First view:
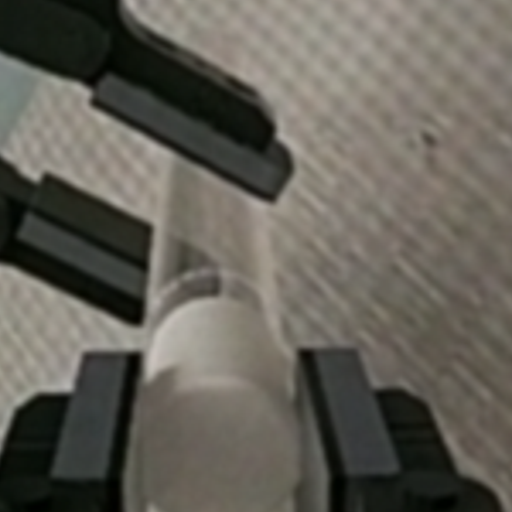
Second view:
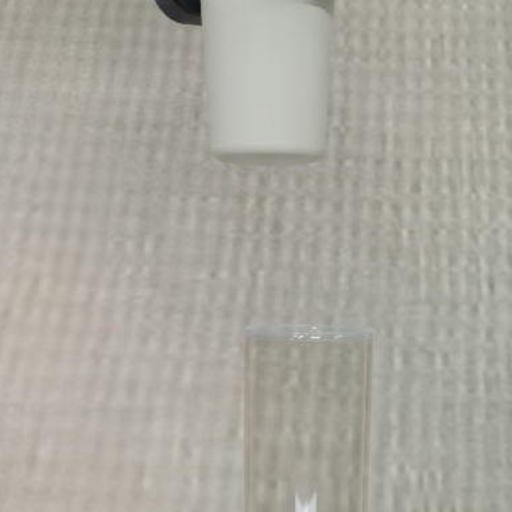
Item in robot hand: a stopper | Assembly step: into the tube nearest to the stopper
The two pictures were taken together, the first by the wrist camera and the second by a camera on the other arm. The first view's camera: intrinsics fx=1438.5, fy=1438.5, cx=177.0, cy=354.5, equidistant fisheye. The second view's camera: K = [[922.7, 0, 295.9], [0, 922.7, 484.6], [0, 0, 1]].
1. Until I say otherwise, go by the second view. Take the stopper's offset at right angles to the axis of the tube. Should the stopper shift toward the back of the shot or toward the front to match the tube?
Toward the back

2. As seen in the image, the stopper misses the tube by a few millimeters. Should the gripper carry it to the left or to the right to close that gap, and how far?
To the right, 6 mm
